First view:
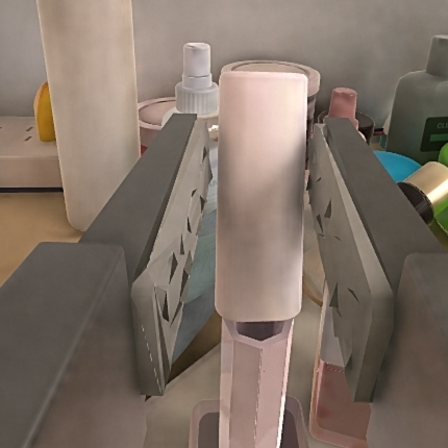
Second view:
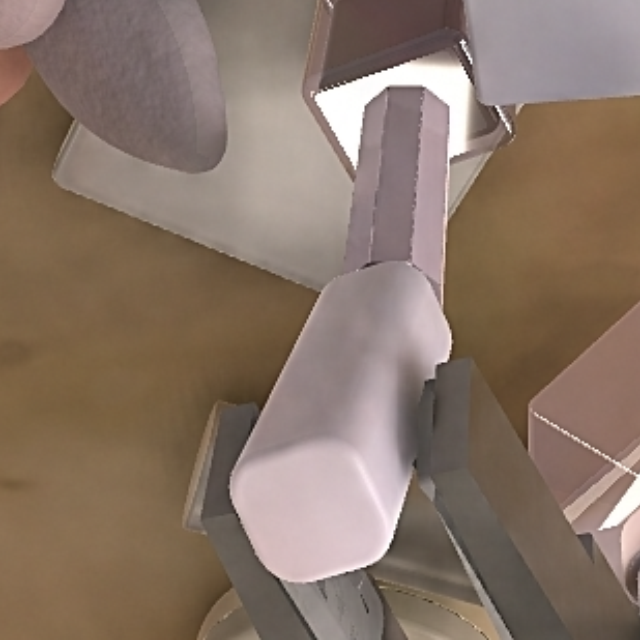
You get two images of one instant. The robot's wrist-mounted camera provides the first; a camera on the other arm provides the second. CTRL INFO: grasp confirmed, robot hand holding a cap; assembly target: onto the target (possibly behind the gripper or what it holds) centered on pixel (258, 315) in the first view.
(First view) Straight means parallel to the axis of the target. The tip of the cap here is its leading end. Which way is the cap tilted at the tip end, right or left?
Right
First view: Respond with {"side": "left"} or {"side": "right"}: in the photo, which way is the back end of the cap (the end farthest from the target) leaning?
{"side": "left"}
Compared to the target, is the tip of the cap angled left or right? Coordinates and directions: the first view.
Right.
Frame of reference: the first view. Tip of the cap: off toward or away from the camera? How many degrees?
Toward, 17°
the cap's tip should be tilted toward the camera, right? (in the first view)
no
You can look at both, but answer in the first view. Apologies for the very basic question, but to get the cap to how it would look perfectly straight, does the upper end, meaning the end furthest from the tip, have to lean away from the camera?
No
